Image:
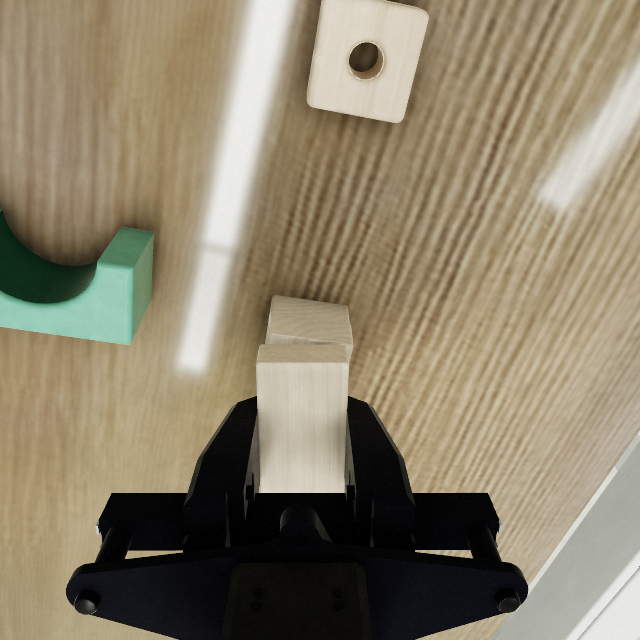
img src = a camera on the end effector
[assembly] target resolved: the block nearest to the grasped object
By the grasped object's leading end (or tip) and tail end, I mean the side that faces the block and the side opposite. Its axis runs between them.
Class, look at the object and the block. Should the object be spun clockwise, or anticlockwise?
clockwise

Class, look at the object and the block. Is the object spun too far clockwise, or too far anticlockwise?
anticlockwise

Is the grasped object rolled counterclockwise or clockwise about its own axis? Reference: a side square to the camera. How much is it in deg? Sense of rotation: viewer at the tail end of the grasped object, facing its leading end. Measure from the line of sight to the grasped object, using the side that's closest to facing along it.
counterclockwise, 1°

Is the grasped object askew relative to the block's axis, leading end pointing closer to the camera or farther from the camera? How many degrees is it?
farther, 10°

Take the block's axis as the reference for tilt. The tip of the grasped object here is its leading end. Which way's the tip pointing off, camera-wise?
Away from the camera.

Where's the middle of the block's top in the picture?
[298, 407]

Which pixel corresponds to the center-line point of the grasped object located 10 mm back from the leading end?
[302, 437]

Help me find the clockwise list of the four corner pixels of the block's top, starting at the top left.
[268, 333], [355, 345], [323, 470], [248, 462]

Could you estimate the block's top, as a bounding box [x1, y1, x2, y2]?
[248, 333, 355, 470]

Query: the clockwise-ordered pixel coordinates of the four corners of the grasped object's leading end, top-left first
[259, 343], [346, 343], [341, 489], [264, 489]

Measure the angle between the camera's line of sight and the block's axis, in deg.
41°

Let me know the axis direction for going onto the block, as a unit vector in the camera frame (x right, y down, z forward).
[-0.02, -0.53, 0.85]

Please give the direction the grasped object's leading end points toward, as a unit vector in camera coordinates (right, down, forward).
[-0.01, -0.39, 0.92]

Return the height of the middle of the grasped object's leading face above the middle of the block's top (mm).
6.3 mm

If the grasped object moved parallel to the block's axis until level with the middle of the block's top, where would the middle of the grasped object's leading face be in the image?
[303, 408]

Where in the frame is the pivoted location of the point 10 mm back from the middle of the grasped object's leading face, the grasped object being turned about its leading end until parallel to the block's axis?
[302, 441]
